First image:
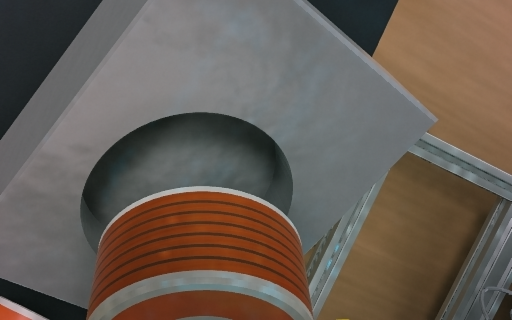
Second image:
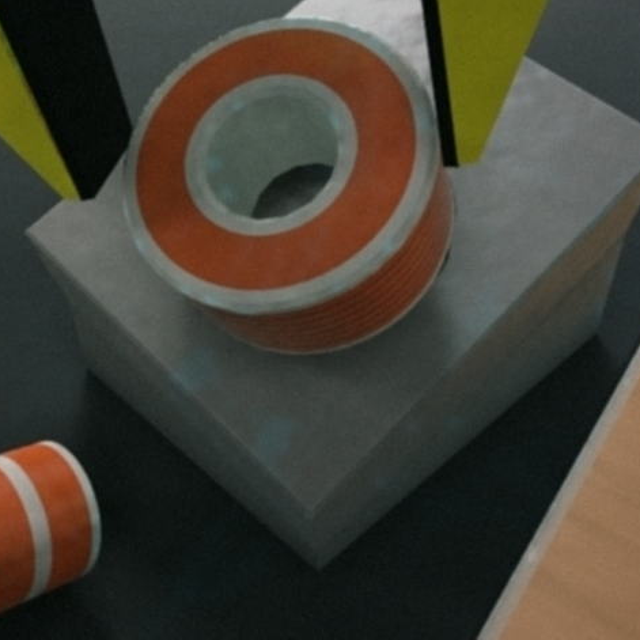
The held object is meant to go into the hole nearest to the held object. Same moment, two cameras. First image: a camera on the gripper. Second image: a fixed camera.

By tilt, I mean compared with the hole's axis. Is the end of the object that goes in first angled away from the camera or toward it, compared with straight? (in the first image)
toward

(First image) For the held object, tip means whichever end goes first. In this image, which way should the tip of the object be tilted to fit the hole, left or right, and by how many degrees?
Left, 12 degrees

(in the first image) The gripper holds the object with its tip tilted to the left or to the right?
The tip is tilted to the right.

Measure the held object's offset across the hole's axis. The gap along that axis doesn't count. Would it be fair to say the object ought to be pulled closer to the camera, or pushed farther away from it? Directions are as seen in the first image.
pulled

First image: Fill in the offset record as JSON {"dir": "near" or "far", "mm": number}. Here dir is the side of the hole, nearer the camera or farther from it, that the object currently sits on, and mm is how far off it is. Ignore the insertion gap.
{"dir": "far", "mm": 7.1}
